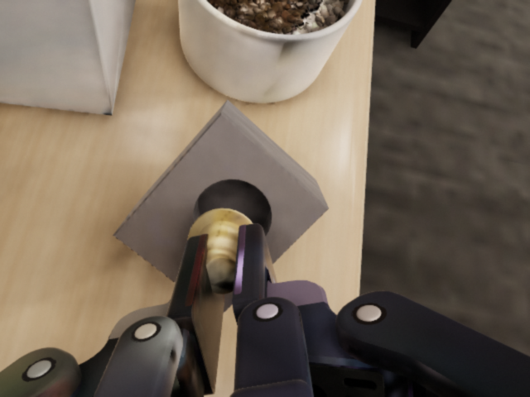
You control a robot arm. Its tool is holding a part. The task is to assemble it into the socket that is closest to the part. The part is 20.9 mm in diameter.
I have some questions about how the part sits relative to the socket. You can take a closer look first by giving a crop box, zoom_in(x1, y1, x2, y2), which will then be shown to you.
zoom_in(90, 120, 300, 330)
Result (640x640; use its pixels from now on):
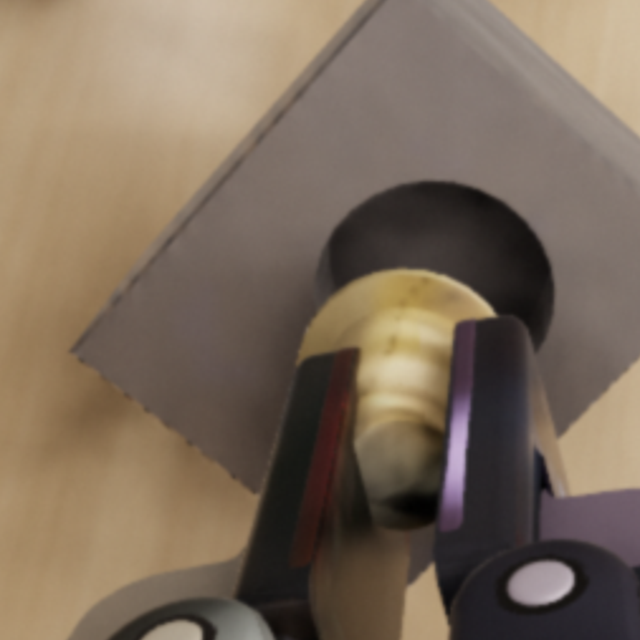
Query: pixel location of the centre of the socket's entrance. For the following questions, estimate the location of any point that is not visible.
x=434, y=296
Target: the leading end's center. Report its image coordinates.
x=407, y=371
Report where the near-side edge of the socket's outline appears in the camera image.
x=451, y=181
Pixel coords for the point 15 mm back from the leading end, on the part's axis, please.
x=396, y=435
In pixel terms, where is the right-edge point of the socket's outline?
x=553, y=313
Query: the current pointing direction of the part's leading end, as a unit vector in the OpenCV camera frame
[-0.02, -0.29, 0.96]
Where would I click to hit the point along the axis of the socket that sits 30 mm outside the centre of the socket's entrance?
x=417, y=428
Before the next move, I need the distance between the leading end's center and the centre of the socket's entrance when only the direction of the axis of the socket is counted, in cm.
0.39
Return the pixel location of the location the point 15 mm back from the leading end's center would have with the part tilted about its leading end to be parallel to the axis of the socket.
x=395, y=439
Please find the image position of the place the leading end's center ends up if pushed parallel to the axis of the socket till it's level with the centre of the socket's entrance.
x=409, y=356
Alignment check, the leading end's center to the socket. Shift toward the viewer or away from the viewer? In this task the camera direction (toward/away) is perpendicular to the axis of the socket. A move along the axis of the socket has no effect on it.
Toward
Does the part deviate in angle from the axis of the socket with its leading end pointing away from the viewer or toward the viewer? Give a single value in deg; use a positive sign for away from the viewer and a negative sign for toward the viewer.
+1
